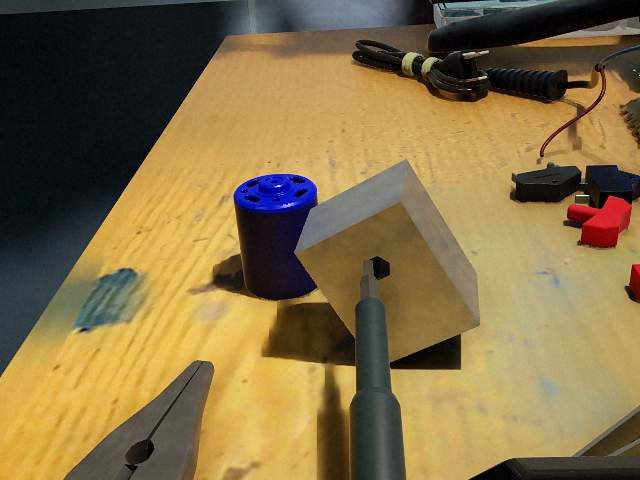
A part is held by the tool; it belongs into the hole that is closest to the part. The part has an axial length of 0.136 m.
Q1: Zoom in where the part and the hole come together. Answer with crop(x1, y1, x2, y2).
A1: crop(300, 200, 430, 330)
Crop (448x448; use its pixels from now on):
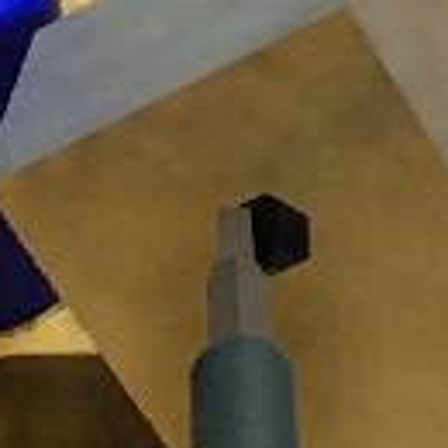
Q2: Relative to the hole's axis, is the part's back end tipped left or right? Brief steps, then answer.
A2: Leading end at (233, 209)
20 mm back along its center line: (242, 395)
If it were straight, that would be at (205, 359)
The difference has a component of 43.3 px right
At about 15.01 px/mm, that's 43.3 / 15.01 = 2.9 mm
Its back end leans asin(2.9 / 20) = 8° that way, so its leading end points left
=> right
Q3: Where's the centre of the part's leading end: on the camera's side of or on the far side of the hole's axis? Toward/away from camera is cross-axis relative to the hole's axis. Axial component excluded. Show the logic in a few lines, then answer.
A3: Leading end at (233, 209), hole at (267, 235)
Gap along the axis ≈ 2.2 mm
Pushed straight in, it lands at (236, 195)
Its miss has a component of 34.4 px towards the camera
Scale that way ≈ 11.6 px/mm
Offset = 34.4 / 11.6 = 3.0 mm
=> camera's side
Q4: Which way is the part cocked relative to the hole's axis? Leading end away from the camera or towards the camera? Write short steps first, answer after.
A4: Leading end at (233, 209)
20 mm back along its center line: (242, 395)
If it were straight, that would be at (205, 359)
The difference has a component of 32.1 px away from the camera
At about 12.44 px/mm, that's 32.1 / 12.44 = 2.6 mm
Its back end leans asin(2.6 / 20) = 7° that way, so its leading end points towards the camera
=> towards
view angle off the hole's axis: 31°
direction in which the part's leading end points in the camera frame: [0.02, -0.60, 0.80]
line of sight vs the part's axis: 39°
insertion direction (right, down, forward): [0.15, -0.47, 0.87]
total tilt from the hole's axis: 11°
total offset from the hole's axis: 4.1 mm
